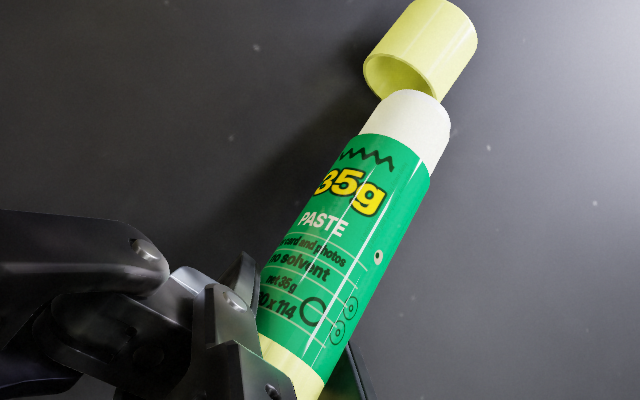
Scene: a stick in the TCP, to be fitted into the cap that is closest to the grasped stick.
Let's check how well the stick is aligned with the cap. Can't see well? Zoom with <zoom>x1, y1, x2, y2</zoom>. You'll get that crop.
<zoom>230, 20, 570, 360</zoom>
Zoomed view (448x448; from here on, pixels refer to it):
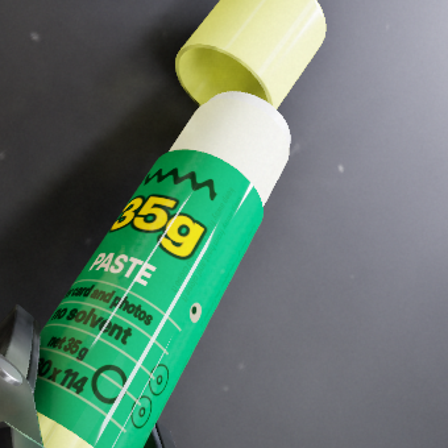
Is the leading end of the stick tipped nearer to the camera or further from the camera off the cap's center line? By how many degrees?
further, 12°
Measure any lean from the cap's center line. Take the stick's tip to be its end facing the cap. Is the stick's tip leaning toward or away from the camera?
It's leaning away from the camera.
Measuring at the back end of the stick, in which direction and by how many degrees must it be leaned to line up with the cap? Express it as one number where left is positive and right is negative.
+3°
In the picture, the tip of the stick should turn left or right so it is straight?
right
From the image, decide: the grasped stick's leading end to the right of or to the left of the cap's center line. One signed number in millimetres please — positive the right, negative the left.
11.4
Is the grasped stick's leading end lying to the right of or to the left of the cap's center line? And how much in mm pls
right, 11.4 mm
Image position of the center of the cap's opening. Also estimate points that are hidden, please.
(222, 88)
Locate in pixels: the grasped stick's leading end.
(245, 128)
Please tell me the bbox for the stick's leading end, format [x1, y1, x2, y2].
[203, 90, 291, 163]
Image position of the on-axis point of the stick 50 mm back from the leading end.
(160, 271)
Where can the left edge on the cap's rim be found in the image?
(180, 58)
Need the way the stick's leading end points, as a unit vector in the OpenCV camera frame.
[0.48, -0.73, 0.48]
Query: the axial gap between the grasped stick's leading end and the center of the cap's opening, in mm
6.0 mm
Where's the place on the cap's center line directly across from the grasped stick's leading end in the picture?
(210, 104)
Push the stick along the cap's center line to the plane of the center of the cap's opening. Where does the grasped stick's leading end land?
(257, 112)
